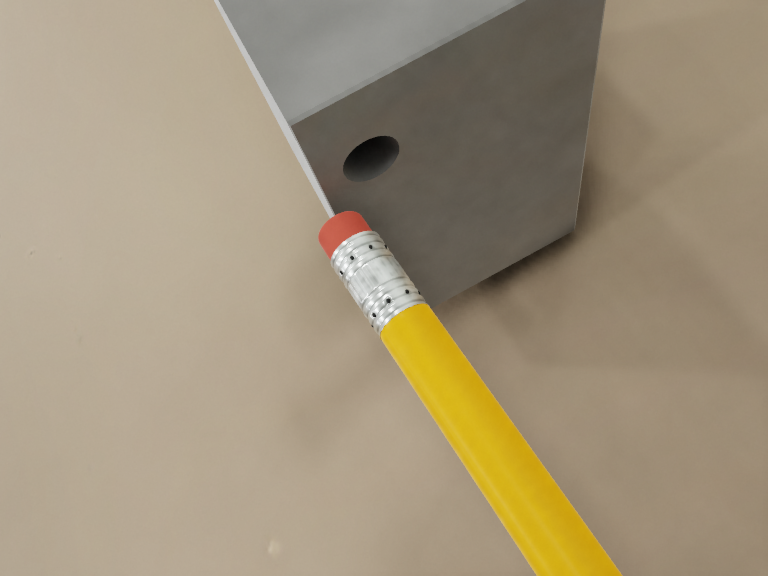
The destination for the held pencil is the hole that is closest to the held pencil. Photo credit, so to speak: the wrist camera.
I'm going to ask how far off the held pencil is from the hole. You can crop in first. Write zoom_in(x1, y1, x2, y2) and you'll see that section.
zoom_in(120, 10, 510, 400)
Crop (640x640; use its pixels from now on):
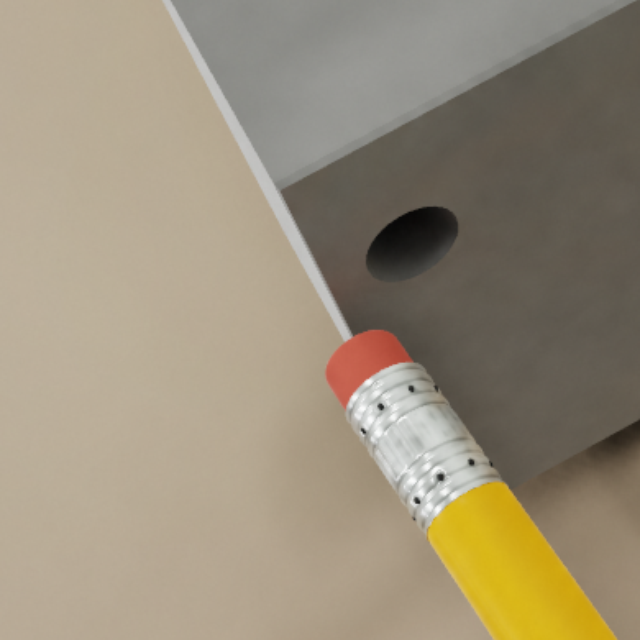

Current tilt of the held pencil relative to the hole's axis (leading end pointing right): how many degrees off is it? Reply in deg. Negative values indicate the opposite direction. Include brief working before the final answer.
Leading end at x=357, y=355
20 mm back along its center line: x=490, y=548
If it were straight, that would be at x=471, y=559
The difference has a component of 21.9 px right
At about 13.73 px/mm, that's 21.9 / 13.73 = 1.6 mm
Its back end leans asin(1.6 / 20) = 5° that way, so its leading end points left
=> -5

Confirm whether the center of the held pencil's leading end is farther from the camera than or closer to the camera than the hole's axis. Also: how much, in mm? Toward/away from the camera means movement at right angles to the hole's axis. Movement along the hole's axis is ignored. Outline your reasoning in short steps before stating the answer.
Leading end at x=357, y=355, hole at x=412, y=245
Gap along the axis ≈ 6.3 mm
Pushed straight in, it lands at x=326, y=298
Its miss has a component of 1.8 px farther from the camera
Scale that way ≈ 7.09 px/mm
Offset = 1.8 / 7.09 = 0.3 mm
=> Farther, 0.3 mm

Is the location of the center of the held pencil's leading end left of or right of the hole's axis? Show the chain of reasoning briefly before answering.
Leading end at x=357, y=355, hole at x=412, y=245
Gap along the axis ≈ 6.3 mm
Pushed straight in, it lands at x=326, y=298
Its miss has a component of 101.1 px left
Scale that way ≈ 12.12 px/mm
Offset = 101.1 / 12.12 = 8.3 mm
=> Left
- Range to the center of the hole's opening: 9.6 cm
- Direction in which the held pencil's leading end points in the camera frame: [-0.51, -0.74, 0.43]
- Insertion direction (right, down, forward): [-0.44, -0.78, 0.43]
